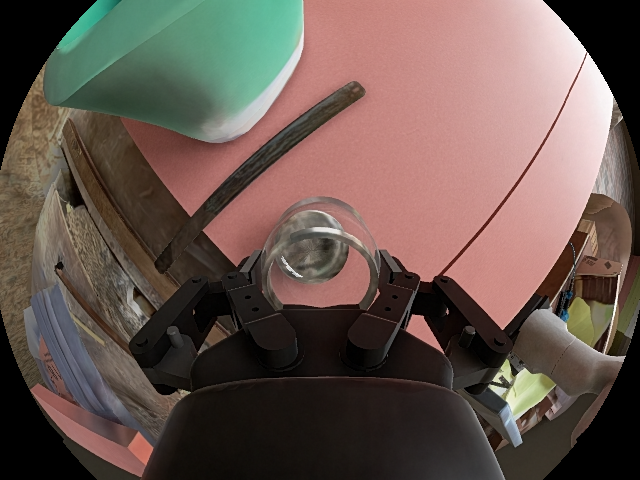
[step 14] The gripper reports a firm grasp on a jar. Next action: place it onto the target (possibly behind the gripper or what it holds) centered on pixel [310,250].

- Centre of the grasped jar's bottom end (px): (321, 242)
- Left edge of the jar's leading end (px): (276, 242)
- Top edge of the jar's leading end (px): (321, 198)
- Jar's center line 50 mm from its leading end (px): (320, 275)
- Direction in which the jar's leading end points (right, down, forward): [0.01, -0.38, 0.92]
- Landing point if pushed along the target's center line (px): (320, 237)
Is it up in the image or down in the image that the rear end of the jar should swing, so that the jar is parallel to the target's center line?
Up
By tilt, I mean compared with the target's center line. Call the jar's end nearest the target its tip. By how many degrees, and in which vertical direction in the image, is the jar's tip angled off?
11.0° up
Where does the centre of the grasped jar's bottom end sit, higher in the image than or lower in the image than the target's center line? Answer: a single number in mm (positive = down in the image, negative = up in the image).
-12
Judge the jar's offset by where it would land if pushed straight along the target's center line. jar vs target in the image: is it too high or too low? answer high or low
high
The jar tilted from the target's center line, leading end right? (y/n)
Yes
